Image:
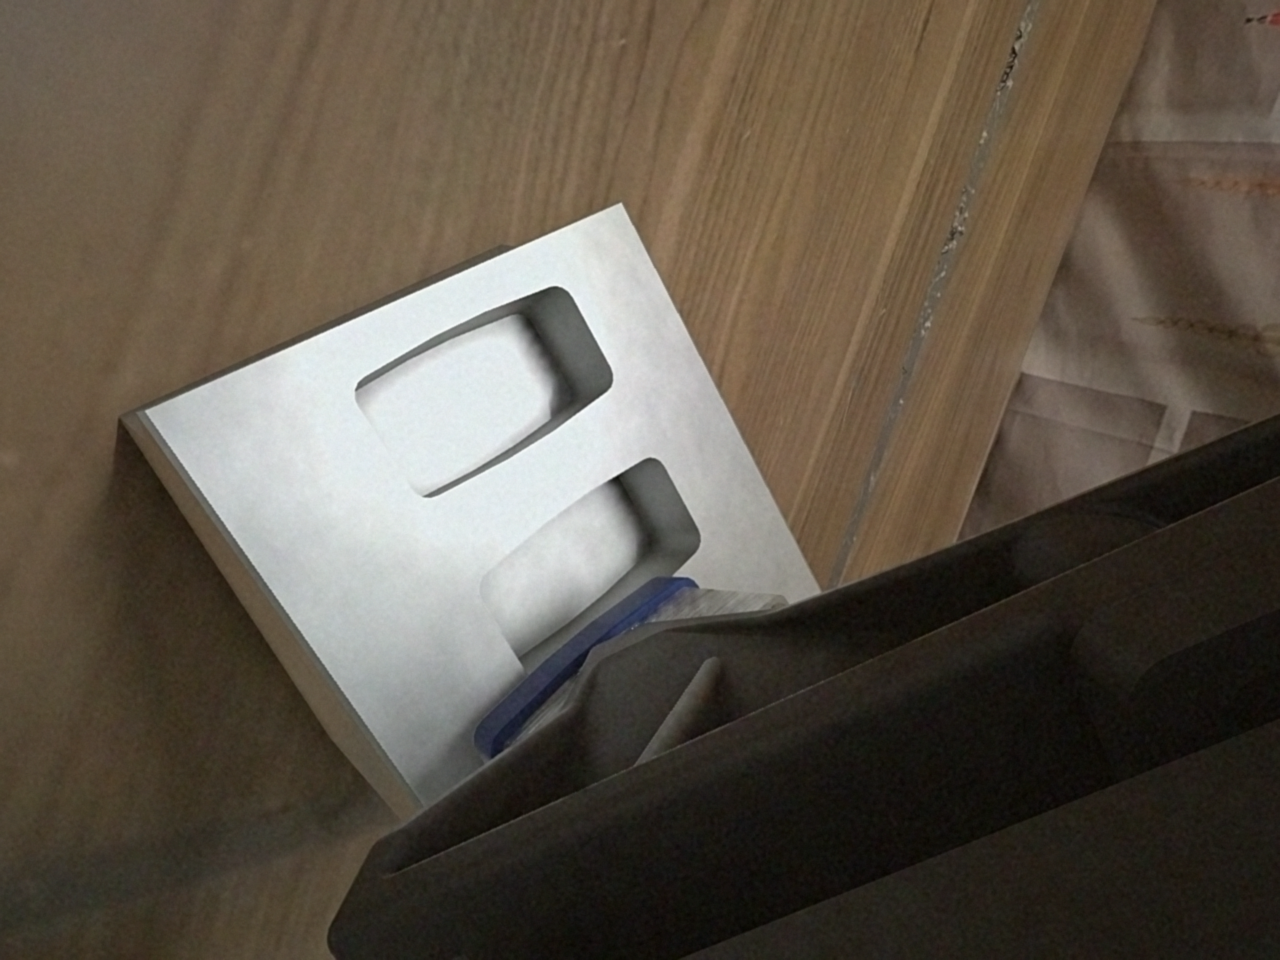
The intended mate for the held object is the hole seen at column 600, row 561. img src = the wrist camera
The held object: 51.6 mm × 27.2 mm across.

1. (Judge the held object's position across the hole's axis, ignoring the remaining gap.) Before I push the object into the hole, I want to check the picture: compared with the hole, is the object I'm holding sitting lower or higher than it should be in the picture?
lower

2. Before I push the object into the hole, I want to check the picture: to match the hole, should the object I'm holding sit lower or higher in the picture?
higher
